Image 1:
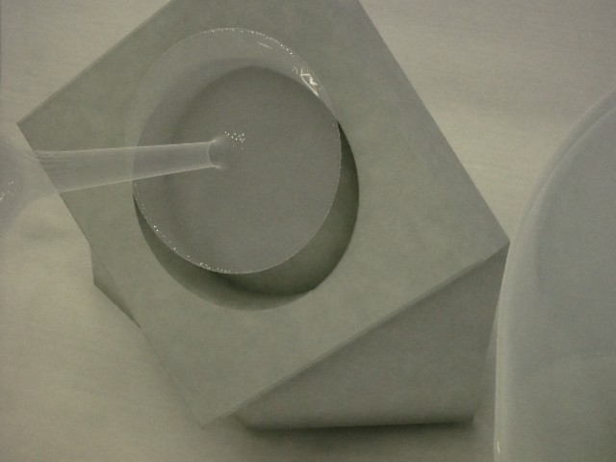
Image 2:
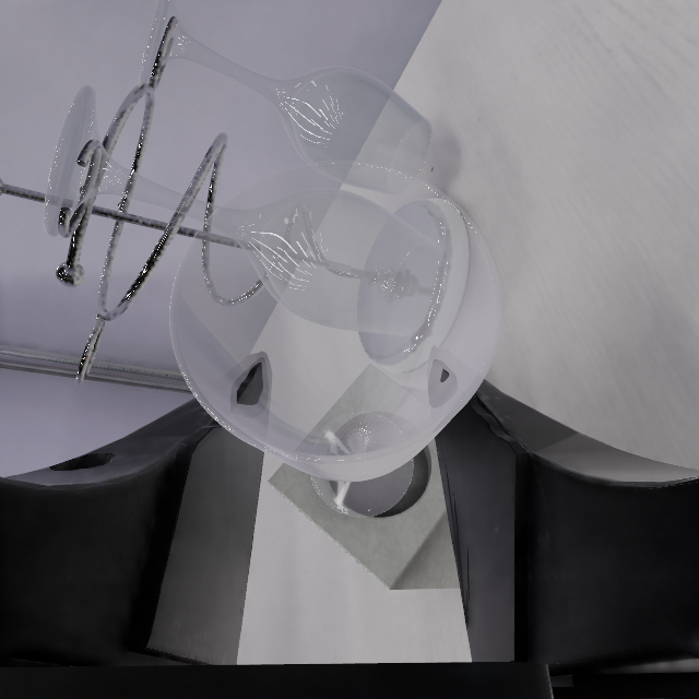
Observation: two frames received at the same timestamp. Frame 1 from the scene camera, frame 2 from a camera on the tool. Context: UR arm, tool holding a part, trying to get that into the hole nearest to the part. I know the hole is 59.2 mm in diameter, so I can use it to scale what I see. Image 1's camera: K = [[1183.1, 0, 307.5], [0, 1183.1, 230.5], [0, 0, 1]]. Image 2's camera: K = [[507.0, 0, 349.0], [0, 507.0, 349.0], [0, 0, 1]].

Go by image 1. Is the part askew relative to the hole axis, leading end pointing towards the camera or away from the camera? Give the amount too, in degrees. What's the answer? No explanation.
4 deg towards

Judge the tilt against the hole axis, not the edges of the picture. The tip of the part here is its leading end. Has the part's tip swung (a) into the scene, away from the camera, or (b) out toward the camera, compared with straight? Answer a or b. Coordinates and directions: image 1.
b

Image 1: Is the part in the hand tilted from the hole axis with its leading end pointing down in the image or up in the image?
Down

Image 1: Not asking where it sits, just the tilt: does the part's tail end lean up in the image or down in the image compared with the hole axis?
Up

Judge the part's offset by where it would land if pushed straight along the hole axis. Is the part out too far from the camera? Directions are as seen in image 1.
No

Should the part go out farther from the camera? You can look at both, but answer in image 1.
Yes
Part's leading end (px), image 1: [230, 152]
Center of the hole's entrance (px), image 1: [241, 189]
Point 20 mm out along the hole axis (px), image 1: [205, 199]
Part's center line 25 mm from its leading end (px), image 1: [173, 158]
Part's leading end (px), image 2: [361, 462]
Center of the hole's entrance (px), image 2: [378, 462]
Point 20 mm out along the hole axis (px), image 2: [378, 453]
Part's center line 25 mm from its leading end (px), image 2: [359, 455]
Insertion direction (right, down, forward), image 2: [0.05, 0.43, 0.90]
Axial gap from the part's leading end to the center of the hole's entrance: 8.1 mm
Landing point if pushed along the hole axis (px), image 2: [361, 465]
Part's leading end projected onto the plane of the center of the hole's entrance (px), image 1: [244, 149]

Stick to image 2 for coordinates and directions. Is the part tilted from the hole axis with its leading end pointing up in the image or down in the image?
Up
